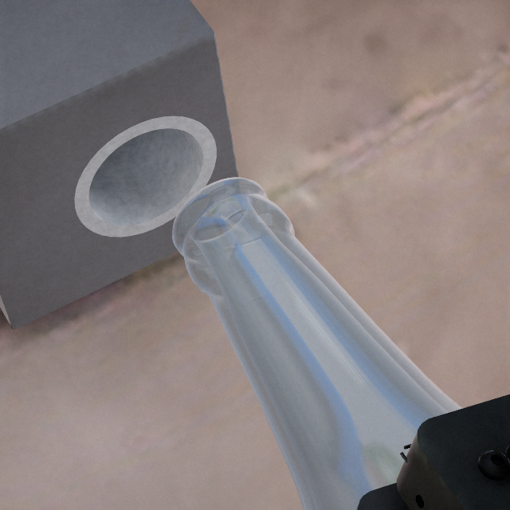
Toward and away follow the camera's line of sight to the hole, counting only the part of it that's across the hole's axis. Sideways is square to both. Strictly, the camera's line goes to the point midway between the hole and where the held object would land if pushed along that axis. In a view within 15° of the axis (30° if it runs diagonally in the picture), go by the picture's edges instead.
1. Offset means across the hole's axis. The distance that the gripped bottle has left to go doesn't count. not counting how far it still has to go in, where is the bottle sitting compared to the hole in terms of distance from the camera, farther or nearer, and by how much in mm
nearer, 15.0 mm
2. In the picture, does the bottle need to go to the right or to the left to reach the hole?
It needs to go to the left.
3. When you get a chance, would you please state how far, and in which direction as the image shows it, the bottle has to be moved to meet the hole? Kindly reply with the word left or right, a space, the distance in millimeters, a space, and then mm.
left 10.0 mm
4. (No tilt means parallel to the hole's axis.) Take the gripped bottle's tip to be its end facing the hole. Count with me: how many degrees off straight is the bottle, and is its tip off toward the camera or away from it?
3 degrees, toward the camera.
